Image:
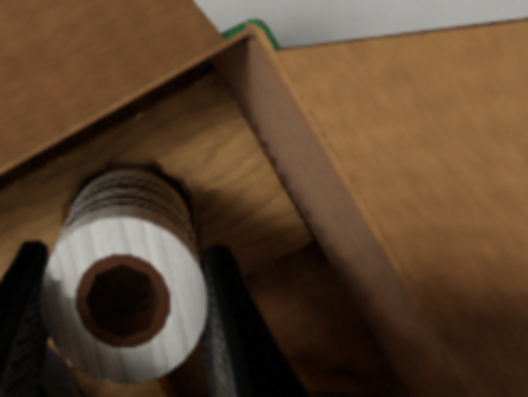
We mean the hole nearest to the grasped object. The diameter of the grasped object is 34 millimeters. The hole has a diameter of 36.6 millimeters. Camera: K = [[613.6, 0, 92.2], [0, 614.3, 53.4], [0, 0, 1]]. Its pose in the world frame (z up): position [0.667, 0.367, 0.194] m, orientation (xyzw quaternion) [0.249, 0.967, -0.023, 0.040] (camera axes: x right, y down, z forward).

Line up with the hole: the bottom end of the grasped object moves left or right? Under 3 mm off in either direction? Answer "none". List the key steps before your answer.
Leading end at (129, 230), hole at (131, 228)
Gap along the axis ≈ 3.8 mm
Pushed straight in, it lands at (129, 227)
Its miss has a component of 1.3 px left
Scale that way ≈ 3.55 px/mm
Offset = 1.3 / 3.55 = 0.4 mm
Final answer: none

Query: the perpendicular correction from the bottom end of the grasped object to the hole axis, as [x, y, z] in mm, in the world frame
[-0.2, 0.5, 0.0]

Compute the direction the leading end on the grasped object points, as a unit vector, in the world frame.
[-0.02, -0.04, -1.00]

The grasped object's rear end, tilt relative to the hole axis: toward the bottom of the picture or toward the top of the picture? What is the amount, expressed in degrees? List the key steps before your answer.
Leading end at (129, 230)
30 mm back along its center line: (125, 271)
If it were straight, that would be at (125, 265)
The difference has a component of 6.2 px toward the bottom of the picture
At about 4.43 px/mm, that's 6.2 / 4.43 = 1.4 mm
Its rear end leans asin(1.4 / 30) = 3° that way, so its leading end points toward the top of the picture
Final answer: 3 deg down

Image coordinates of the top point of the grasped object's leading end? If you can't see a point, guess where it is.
(129, 169)

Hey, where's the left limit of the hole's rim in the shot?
(62, 226)

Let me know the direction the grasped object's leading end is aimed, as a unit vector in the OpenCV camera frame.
[0.09, -0.02, 1.00]

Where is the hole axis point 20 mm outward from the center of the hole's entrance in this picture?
(129, 249)

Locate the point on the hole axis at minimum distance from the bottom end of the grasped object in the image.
(130, 232)
